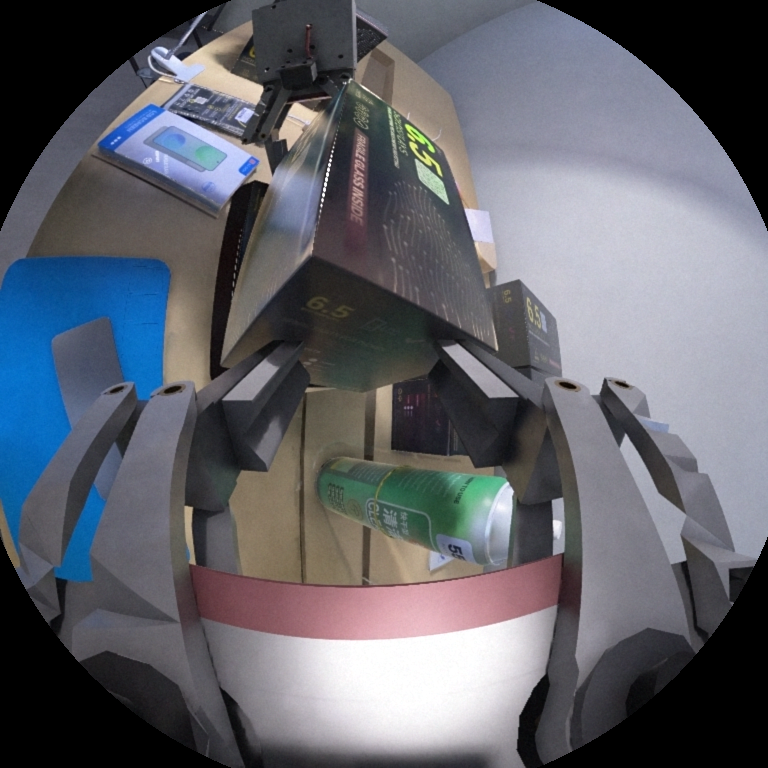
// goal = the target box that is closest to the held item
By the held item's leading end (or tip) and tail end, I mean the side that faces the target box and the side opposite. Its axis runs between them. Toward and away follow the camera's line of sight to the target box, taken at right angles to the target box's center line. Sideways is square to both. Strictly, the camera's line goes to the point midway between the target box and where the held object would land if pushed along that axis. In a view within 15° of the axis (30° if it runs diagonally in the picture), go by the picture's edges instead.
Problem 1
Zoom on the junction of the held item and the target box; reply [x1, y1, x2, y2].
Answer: [90, 150, 520, 580]
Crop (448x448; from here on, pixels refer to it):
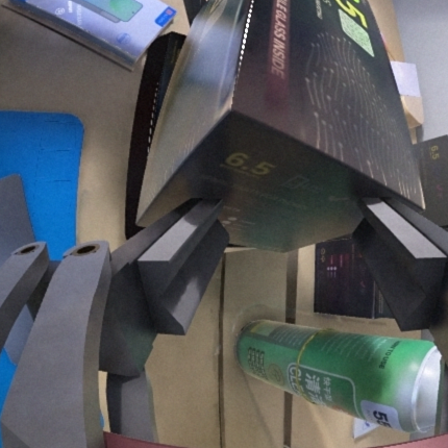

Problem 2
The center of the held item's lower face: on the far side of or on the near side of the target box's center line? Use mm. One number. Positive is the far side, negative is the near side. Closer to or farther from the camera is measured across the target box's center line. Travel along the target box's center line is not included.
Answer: 0.0

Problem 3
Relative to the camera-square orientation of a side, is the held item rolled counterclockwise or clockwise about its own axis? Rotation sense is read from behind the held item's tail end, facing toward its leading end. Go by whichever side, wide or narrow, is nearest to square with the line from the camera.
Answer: Counterclockwise

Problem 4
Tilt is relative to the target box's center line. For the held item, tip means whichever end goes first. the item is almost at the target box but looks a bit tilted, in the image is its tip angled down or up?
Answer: its tip is angled down.

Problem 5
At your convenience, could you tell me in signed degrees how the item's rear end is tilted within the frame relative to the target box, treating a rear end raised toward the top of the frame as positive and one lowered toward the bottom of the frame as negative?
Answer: +5°

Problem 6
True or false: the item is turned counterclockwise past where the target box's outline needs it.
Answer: False

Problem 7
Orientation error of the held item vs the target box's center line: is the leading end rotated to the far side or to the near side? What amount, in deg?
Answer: 6° to the near side

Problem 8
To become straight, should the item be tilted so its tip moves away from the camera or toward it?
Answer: It should be tilted so its tip moves away from the camera.
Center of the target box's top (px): (213, 131)
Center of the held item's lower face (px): (229, 117)
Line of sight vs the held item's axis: 46°
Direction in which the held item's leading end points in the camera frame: [-0.68, 0.21, 0.70]
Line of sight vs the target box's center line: 35°
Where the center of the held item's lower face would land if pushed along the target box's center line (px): (213, 131)
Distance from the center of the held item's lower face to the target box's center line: 0.4 mm
